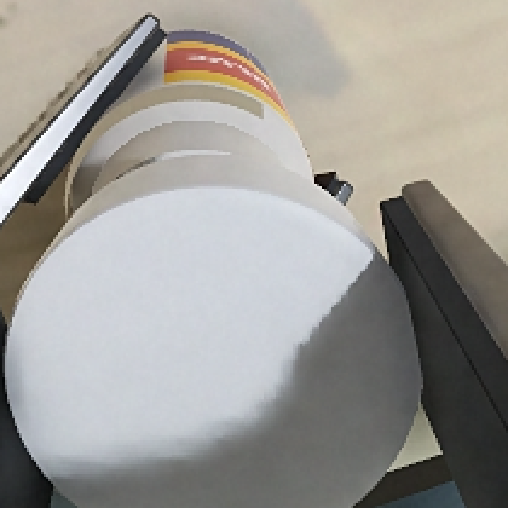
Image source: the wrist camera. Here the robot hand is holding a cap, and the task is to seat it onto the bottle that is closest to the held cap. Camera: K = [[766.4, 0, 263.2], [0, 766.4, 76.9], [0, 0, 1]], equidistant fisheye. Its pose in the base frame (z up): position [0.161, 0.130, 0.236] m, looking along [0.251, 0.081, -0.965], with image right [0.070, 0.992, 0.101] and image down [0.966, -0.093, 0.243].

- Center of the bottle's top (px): x=196, y=262
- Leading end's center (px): x=213, y=330
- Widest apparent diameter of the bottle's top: 238 px
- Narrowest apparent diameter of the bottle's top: 209 px
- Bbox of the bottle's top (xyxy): [77, 150, 316, 360]
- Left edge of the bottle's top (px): x=77, y=267
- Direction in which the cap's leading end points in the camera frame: [-0.06, -0.07, 1.00]
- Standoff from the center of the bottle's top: 38.0 mm
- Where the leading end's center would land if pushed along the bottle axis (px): x=205, y=221
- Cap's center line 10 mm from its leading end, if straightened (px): x=216, y=370
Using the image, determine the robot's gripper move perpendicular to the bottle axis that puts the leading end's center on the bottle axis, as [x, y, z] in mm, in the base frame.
[8.5, -2.5, 0.0]
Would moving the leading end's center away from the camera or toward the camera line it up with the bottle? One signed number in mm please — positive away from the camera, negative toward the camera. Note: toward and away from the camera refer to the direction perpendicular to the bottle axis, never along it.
8.7
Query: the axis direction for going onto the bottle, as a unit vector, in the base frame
[0.00, 0.00, -1.00]
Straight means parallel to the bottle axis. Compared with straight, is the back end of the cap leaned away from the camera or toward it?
Toward the camera
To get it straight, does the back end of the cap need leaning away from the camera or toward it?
Away from the camera
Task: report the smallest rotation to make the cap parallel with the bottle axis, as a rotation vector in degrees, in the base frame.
[-1, 10, 0]
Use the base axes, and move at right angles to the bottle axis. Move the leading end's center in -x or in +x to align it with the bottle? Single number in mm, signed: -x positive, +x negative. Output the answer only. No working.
-8.5
